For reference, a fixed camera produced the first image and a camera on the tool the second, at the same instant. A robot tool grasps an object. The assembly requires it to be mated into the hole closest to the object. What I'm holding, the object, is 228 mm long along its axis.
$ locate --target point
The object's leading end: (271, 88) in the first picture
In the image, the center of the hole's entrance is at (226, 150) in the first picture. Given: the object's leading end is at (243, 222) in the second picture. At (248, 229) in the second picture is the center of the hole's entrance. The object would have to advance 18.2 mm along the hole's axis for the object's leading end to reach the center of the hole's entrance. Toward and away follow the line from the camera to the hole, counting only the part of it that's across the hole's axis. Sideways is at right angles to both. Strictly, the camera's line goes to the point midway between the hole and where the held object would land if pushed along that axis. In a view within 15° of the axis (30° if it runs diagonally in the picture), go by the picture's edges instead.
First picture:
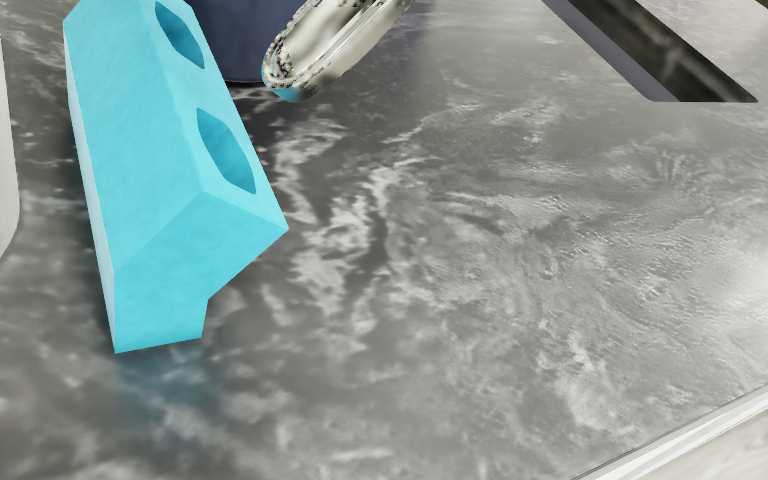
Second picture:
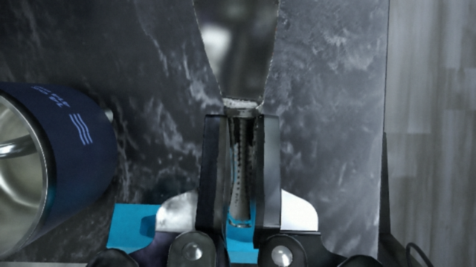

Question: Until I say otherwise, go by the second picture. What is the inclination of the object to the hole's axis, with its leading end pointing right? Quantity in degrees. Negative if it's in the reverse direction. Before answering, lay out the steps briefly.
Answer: Leading end at (243, 222)
50 mm back along its center line: (243, 185)
If it were straight, that would be at (242, 186)
The difference has a component of 1.1 px right
At about 2.29 px/mm, that's 1.1 / 2.29 = 0.5 mm
Its tail end leans asin(0.5 / 50) = 1° that way, so its leading end points left
So: -1
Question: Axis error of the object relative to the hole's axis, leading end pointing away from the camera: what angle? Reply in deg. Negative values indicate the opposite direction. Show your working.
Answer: If it were straight, the object would be seen about 18° from end-on
It's seen about 18° from end-on
Its tail end leans 18 - 18 = 0°
So: 0
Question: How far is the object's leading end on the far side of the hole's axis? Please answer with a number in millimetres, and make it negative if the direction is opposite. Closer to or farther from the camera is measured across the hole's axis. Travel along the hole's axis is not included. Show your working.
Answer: The second picture: leading end at (243, 222), hole at (248, 229)
The first picture: leading end at (271, 88), hole at (226, 150)
Let g be the gap along the axis, d the offset away from the second picture's camera, and s the offset to the right in the second picture
s ≈ -2.6 mm
In the second picture it looks 3.8 mm out along the axis: 0.29 g + 0.96 d + 0.02 s = 3.8
In the first picture it looks 17.3 mm out along the axis: 0.93 g + 0.24 d - 0.27 s = 17.3
Solving: g = 18.2 mm, d = -1.5 mm
So: -1.5
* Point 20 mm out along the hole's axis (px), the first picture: (285, 93)
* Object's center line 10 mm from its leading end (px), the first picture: (302, 58)
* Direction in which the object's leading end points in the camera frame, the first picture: [-0.76, 0.60, 0.26]
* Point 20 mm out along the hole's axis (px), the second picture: (248, 218)
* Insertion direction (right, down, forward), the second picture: [0.02, 0.50, 0.87]
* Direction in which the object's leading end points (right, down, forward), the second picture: [0.01, 0.51, 0.86]
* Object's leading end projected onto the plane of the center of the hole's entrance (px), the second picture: (243, 231)
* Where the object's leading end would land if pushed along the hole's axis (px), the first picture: (218, 140)
